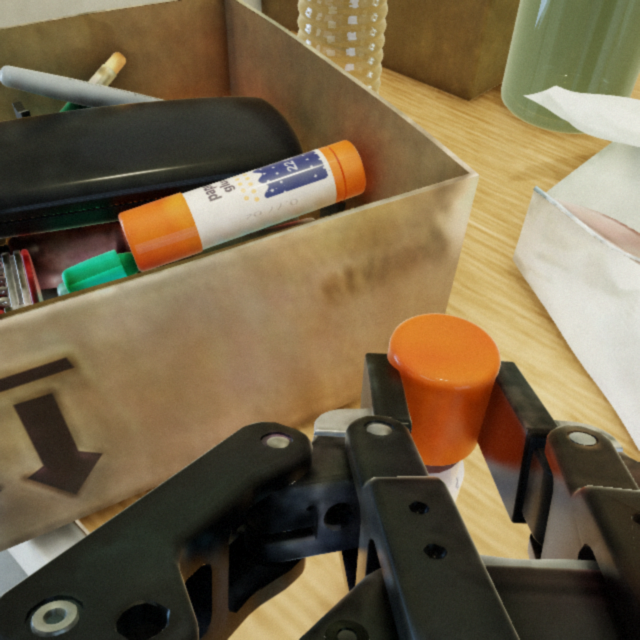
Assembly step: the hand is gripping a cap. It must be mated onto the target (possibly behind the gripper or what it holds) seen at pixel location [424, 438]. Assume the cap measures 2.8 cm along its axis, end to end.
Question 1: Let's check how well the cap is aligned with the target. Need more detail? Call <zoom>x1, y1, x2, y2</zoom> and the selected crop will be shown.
<zoom>300, 280, 520, 500</zoom>
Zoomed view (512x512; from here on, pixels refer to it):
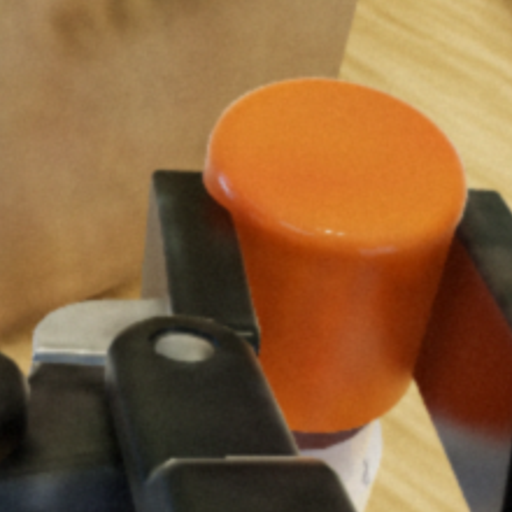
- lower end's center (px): [296, 338]
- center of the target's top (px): [289, 369]
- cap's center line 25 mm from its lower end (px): [336, 174]
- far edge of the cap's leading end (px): [315, 258]
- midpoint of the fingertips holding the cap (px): [314, 262]
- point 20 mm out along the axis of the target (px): [316, 258]
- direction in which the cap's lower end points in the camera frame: [-0.06, 0.77, 0.64]
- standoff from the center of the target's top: 5.9 mm
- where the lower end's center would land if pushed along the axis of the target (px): [288, 370]

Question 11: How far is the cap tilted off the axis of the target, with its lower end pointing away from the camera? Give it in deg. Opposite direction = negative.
-5.2

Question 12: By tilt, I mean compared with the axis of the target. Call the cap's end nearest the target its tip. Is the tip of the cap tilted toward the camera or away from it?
toward
